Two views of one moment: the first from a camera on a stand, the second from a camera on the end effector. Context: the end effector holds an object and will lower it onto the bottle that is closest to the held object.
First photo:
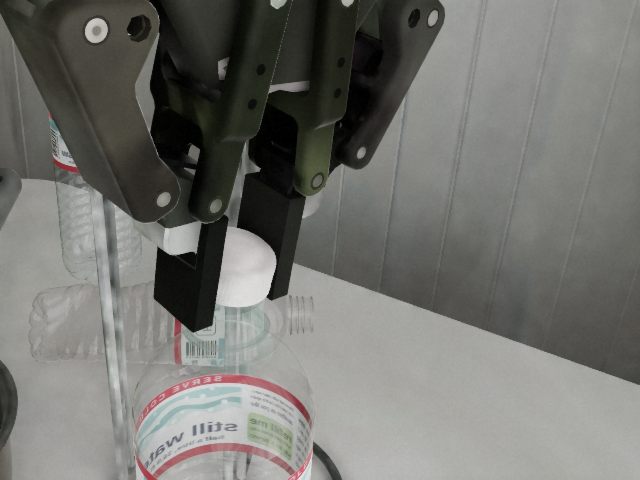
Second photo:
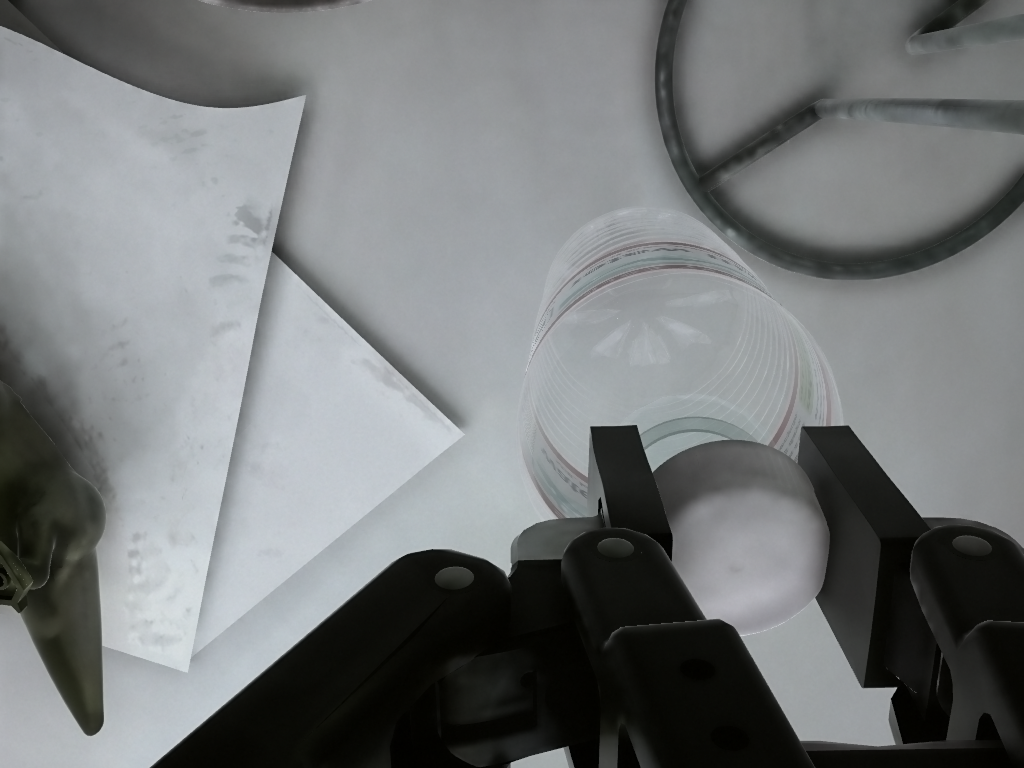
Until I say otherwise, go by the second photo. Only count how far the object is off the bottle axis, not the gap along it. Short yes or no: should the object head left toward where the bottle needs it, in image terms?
Yes

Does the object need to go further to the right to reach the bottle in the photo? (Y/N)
N

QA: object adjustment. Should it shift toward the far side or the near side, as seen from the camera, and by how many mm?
Far side, 2 mm

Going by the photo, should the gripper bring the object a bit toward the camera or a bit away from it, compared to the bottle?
A bit away from the camera, 2 mm.

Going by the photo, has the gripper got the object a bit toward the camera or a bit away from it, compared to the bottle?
A bit toward the camera, 2 mm.

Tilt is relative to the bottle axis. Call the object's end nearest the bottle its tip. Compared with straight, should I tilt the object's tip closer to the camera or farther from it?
Farther from the camera.

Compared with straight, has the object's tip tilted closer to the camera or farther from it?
Closer to the camera.

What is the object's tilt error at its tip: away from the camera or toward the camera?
The tip is off by 14° toward the camera.
